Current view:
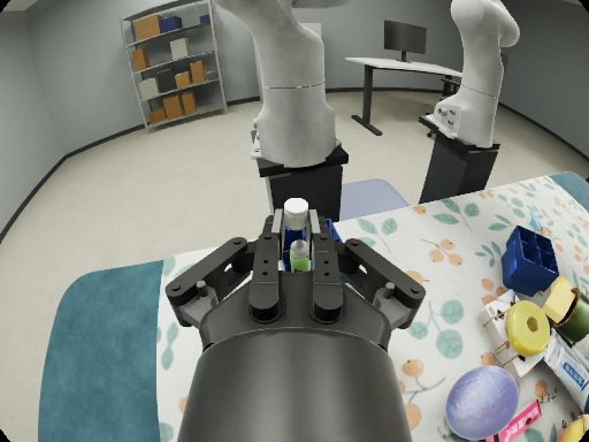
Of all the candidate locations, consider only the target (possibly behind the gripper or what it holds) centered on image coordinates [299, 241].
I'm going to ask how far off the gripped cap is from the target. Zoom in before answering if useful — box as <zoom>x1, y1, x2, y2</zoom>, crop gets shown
<zoom>230, 140, 350, 260</zoom>
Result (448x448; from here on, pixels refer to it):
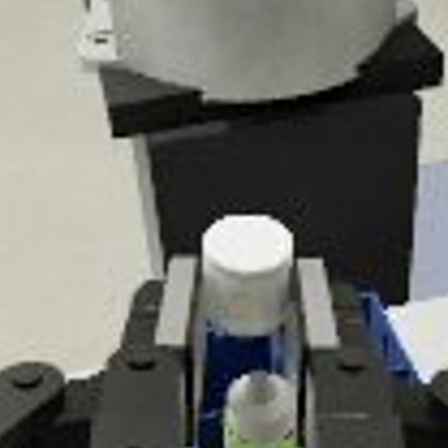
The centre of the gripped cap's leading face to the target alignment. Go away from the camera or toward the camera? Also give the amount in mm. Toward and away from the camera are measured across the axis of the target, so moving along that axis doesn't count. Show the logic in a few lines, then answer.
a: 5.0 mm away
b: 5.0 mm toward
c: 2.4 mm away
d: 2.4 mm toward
Bottom at (246, 307), target at (259, 377)
Gap along the axis ≈ 16.0 mm
Pushed straight on, it lands at (250, 361)
Its miss has a component of 16.5 px away from the camera
Scale that way ≈ 3.27 px/mm
Offset = 16.5 / 3.27 = 5.0 mm
=> b
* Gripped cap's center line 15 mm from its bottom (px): (247, 253)
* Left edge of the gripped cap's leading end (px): (204, 308)
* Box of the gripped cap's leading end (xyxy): [204, 279, 288, 337]
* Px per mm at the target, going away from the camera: 3.3
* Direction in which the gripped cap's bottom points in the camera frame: [-0.01, 0.73, 0.69]
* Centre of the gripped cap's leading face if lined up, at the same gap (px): (255, 323)
